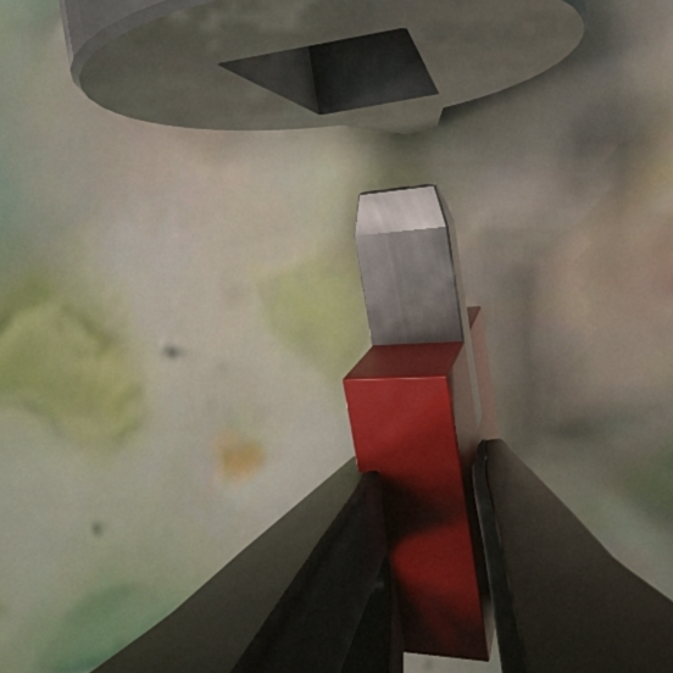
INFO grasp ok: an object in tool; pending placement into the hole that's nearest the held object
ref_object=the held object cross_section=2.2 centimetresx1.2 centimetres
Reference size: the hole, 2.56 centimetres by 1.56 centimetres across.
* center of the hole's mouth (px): (352, 82)
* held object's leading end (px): (397, 187)
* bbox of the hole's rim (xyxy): [214, 26, 439, 115]
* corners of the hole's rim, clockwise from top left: (214, 63), (406, 26), (439, 94), (320, 115)
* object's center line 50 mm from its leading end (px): (454, 558)
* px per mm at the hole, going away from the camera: 2.6
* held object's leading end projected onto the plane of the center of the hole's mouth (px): (383, 98)
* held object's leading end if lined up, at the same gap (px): (369, 187)
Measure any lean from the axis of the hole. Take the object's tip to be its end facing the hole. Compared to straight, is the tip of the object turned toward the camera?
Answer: Yes
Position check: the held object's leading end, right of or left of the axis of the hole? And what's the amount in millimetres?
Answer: right, 3.2 mm
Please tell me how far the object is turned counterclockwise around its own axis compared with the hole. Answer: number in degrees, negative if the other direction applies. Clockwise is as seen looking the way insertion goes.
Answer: 9.2
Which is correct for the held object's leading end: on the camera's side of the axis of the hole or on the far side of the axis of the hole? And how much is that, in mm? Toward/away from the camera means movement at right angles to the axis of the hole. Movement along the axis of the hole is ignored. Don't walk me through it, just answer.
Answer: far side, 9.3 mm
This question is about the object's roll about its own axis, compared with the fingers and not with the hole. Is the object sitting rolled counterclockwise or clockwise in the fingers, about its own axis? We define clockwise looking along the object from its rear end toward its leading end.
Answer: counterclockwise
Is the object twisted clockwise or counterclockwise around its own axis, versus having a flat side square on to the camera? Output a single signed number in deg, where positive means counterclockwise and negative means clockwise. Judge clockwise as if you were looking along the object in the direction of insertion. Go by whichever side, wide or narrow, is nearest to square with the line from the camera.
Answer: 19.1
